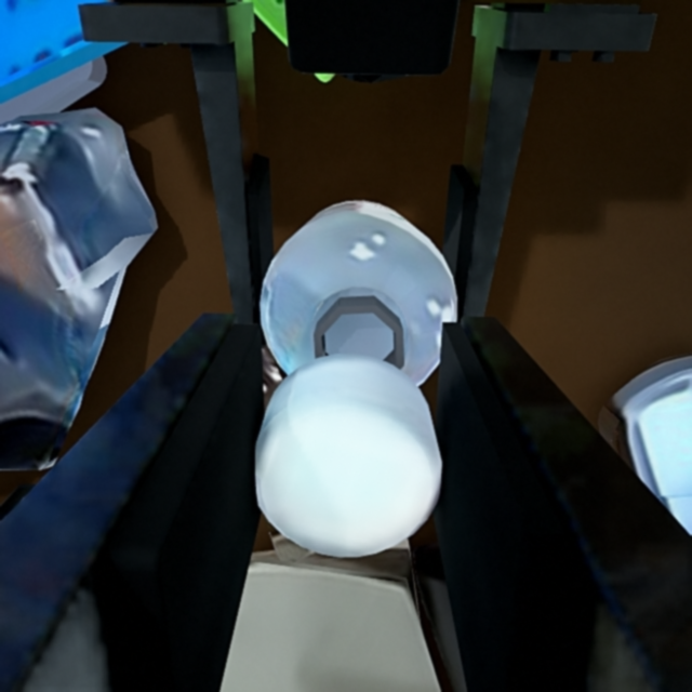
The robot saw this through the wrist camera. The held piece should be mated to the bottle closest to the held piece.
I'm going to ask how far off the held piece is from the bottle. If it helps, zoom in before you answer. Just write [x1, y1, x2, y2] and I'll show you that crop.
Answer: [160, 250, 470, 560]
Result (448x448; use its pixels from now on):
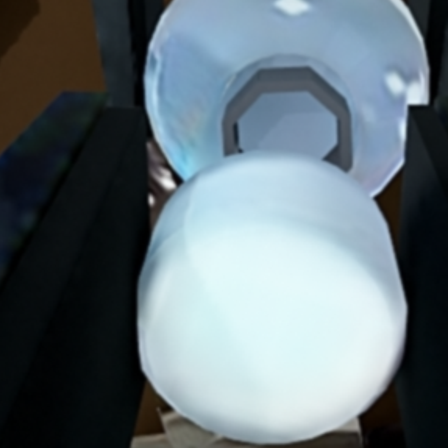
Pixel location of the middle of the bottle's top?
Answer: (287, 145)
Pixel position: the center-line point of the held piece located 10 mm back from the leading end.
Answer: (269, 321)
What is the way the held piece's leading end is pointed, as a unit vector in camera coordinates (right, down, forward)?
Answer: [0.02, -0.34, 0.94]
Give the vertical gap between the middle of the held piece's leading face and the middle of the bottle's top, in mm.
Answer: 32.0 mm
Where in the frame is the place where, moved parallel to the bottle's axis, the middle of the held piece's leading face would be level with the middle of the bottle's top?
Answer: (273, 160)
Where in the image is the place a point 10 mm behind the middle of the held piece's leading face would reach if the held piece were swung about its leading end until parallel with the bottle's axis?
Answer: (270, 312)
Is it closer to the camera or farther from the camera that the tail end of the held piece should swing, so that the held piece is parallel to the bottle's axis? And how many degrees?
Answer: closer, 5°
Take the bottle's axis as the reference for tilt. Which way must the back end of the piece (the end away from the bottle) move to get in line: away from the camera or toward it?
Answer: Toward it
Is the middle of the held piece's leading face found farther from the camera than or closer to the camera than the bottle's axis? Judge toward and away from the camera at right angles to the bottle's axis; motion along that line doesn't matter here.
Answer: farther
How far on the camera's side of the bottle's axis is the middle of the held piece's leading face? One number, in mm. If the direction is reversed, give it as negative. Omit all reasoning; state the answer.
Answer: -2.0
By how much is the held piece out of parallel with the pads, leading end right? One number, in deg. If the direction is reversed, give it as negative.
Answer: 0
